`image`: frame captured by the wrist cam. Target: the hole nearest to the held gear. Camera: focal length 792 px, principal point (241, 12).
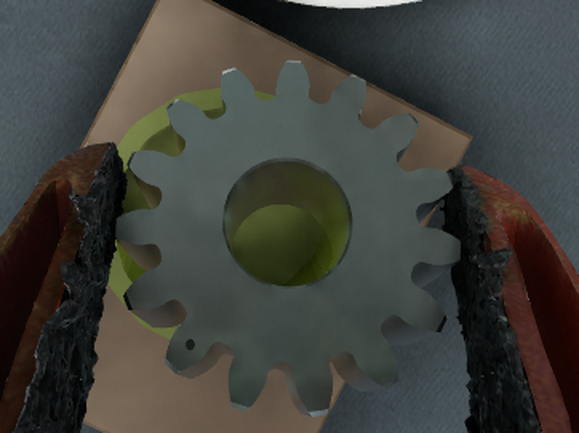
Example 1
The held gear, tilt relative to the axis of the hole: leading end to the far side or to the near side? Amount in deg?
28 degrees to the far side
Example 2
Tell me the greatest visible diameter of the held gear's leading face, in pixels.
293
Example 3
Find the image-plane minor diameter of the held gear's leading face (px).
280
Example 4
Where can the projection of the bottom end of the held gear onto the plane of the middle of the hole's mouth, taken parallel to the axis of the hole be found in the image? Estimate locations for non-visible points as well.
(261, 188)
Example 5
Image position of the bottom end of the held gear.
(281, 255)
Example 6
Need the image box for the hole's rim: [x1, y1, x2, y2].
[114, 108, 340, 332]
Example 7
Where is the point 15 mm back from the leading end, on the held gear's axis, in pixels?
(284, 236)
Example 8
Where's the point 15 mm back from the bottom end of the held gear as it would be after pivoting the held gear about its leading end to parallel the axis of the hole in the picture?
(292, 293)
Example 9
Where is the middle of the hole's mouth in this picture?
(227, 220)
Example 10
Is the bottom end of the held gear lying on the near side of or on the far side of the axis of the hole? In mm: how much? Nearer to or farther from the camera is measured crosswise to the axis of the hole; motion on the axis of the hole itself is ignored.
5 mm to the near side
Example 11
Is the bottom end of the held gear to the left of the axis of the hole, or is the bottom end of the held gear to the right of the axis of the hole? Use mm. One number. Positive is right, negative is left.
8
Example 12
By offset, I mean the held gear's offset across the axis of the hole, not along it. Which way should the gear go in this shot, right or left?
It should go left.
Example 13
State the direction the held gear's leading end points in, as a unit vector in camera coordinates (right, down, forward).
[0.02, 0.44, 0.90]
